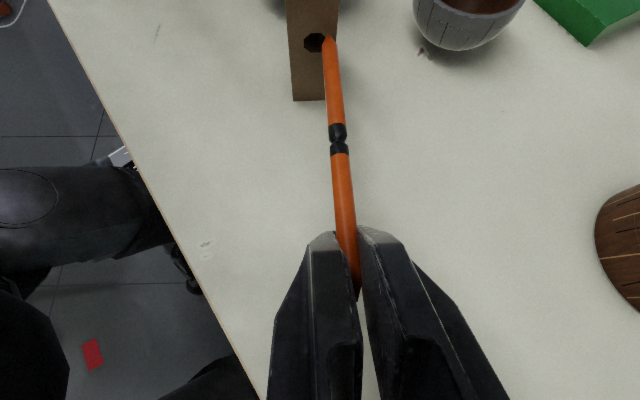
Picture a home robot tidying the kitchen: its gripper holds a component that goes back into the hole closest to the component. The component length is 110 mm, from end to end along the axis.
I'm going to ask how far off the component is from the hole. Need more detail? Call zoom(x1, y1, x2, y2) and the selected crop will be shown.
zoom(250, 0, 380, 130)
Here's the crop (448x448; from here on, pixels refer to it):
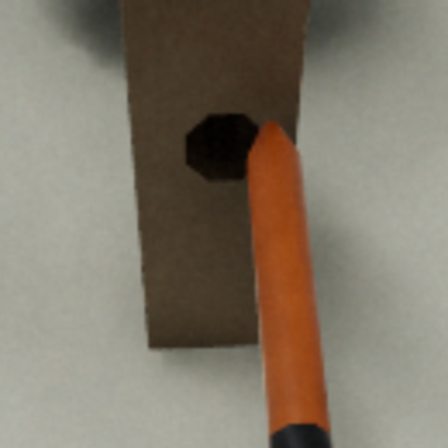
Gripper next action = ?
Swing the component's tail end 4 degrees away from the camera, pivoting on its leading end. Shift the component 6 mm left and 4 mm away from the camera. Then slide it straight in.
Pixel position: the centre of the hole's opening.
[225, 148]
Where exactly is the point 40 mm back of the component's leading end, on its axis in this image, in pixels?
[293, 380]
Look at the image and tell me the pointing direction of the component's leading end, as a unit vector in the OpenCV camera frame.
[-0.05, -0.90, 0.43]
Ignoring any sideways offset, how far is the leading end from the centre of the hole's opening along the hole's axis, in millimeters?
3 mm
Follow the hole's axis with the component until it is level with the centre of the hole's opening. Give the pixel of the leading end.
[268, 114]
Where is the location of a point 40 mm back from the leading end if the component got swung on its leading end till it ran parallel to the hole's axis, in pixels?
[299, 396]
